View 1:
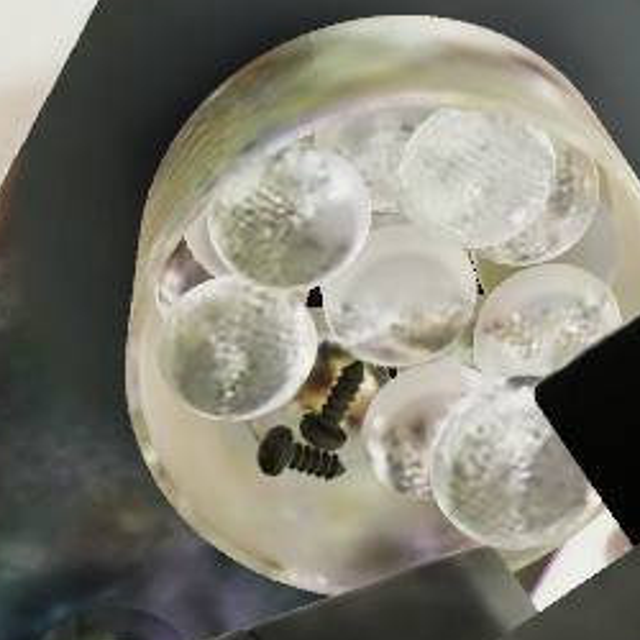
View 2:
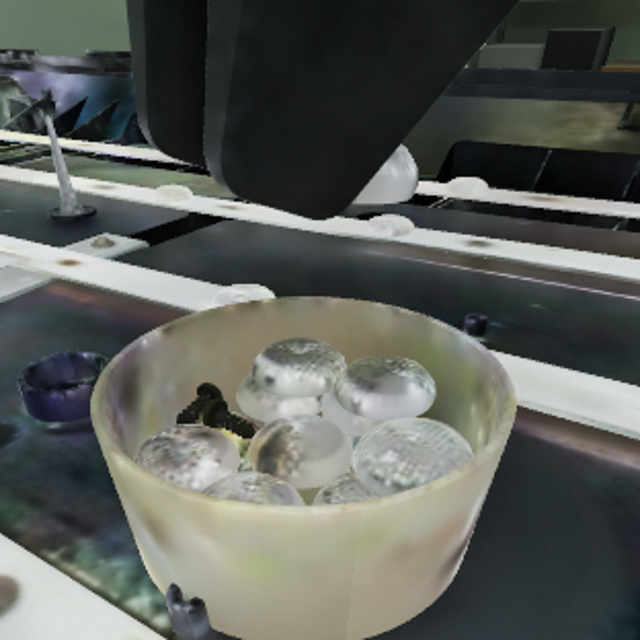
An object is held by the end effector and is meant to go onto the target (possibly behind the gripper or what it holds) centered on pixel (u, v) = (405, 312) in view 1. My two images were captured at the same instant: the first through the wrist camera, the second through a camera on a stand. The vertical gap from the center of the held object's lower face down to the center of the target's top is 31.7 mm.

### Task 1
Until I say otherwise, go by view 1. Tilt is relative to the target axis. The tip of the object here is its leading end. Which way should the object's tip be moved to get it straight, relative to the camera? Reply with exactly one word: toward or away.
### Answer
toward
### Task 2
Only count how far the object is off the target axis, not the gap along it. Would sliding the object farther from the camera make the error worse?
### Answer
No
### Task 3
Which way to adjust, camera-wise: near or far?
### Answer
Far.
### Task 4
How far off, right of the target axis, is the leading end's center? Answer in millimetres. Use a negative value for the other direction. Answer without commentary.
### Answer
6.7
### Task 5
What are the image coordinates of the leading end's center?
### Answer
(520, 456)
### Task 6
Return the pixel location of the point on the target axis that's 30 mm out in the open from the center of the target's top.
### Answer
(447, 489)
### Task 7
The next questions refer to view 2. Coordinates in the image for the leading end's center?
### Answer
(333, 185)
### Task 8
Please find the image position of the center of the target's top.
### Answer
(300, 431)
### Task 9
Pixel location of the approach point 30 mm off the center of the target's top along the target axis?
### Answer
(300, 190)
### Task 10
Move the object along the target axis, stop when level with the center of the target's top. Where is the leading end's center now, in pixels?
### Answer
(324, 457)
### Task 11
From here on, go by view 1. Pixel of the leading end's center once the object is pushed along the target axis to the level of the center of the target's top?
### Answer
(464, 274)
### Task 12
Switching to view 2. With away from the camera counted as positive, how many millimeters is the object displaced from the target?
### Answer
-6.3 mm
